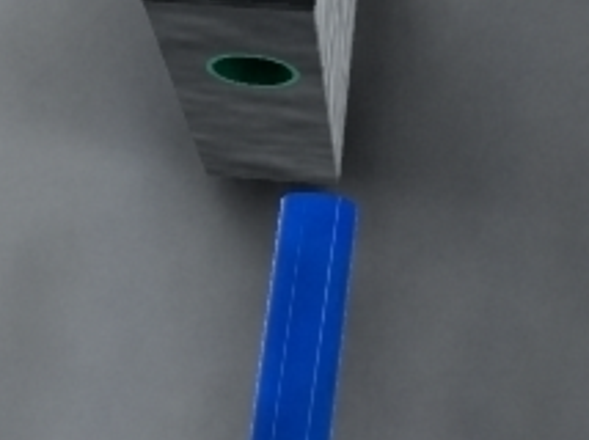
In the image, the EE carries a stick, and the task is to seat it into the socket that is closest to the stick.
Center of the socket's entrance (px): (252, 71)
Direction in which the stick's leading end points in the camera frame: [0.13, -0.91, 0.40]
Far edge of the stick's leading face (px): (317, 213)
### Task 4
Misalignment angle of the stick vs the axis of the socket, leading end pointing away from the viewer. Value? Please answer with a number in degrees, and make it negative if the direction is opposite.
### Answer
0
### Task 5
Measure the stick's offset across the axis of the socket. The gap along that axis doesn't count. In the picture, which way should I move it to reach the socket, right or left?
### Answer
left
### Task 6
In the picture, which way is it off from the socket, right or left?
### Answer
right
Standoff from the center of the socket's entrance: 16 mm
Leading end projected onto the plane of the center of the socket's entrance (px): (333, 66)
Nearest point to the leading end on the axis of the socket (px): (236, 205)
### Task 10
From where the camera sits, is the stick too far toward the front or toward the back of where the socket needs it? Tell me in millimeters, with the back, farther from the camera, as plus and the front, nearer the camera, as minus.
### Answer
-4 mm
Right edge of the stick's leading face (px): (357, 208)
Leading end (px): (319, 203)
